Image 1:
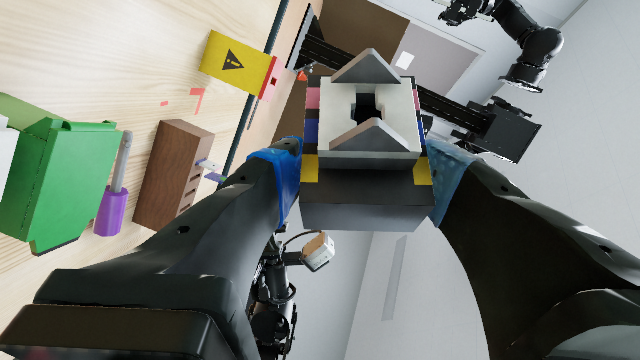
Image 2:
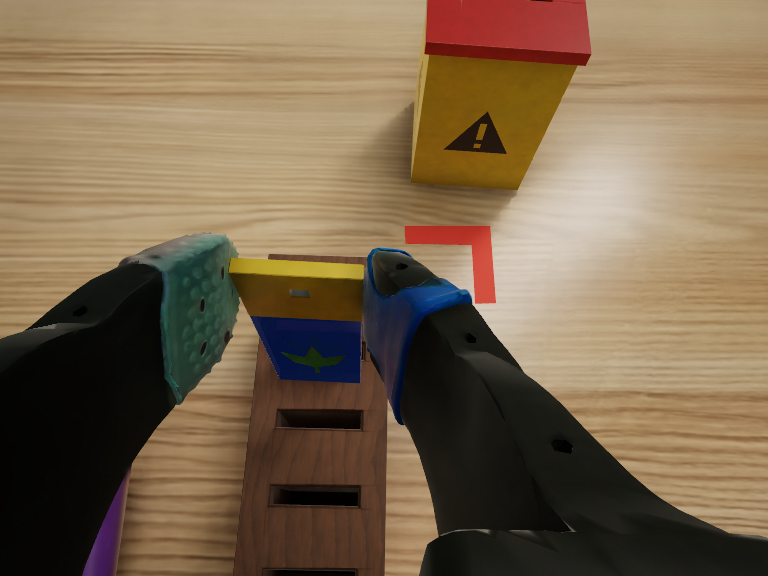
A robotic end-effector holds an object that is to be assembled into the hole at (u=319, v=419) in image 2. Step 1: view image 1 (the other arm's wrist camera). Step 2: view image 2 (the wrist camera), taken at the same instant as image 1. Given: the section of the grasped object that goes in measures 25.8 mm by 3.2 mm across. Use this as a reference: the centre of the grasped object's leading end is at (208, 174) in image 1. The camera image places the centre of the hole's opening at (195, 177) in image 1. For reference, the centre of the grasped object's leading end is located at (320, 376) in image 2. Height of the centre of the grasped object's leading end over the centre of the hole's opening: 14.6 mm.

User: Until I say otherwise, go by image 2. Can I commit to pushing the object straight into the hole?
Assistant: Not yet. Tilt the object's tail end 3 degrees toward the bottom of the picture, pivoting on its leading end. Move the object 1.0 mm to the left and 11.2 mm toward the bottom of the picture. Then guide it straight in.
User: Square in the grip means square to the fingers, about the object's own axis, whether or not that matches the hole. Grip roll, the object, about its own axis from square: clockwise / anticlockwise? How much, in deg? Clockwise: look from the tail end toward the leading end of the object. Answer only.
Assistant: 1 degree clockwise
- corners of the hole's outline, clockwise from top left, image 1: (190, 177), (200, 172), (199, 177), (189, 182)
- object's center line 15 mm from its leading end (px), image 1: (218, 178)
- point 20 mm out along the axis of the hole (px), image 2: (314, 409)
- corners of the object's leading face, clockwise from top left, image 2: (280, 370), (361, 374), (360, 383), (279, 379)
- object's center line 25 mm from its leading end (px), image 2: (314, 351)
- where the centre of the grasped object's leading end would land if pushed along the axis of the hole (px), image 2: (323, 386)
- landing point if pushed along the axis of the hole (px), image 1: (197, 169)
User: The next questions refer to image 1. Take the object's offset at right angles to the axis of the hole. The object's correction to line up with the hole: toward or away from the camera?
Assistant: Away
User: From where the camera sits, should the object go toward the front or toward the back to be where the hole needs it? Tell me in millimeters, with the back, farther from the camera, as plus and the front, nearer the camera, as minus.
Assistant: +3.5 mm
